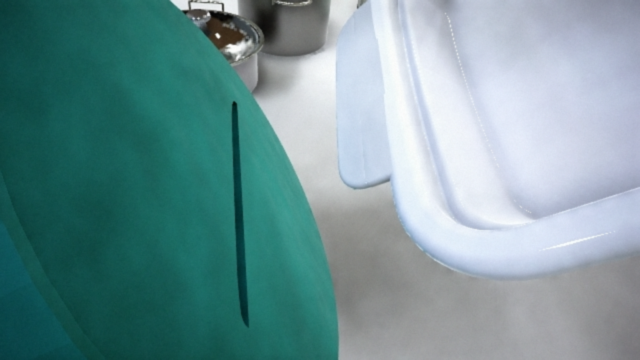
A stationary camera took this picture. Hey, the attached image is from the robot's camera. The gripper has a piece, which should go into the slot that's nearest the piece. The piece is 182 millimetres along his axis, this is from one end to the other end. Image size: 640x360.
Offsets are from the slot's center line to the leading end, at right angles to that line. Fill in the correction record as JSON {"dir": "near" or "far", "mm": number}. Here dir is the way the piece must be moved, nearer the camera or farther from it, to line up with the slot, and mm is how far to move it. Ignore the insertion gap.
{"dir": "far", "mm": 6}

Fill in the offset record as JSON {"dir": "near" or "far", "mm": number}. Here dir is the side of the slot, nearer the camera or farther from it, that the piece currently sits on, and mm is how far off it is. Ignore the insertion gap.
{"dir": "near", "mm": 6}

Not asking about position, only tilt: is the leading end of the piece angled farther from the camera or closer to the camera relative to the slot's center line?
farther

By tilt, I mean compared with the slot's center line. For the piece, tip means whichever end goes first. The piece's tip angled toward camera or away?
away

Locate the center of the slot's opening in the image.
[237, 183]

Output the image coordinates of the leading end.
[336, 100]

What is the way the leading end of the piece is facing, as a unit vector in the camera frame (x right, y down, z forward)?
[-0.76, 0.39, 0.51]

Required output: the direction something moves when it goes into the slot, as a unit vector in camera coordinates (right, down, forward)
[-0.89, 0.42, 0.21]

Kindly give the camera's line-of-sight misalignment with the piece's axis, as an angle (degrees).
67°

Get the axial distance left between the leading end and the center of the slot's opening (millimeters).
33 mm

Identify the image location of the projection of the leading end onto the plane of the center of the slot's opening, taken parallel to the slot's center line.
[215, 162]

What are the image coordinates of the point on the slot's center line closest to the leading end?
[351, 127]
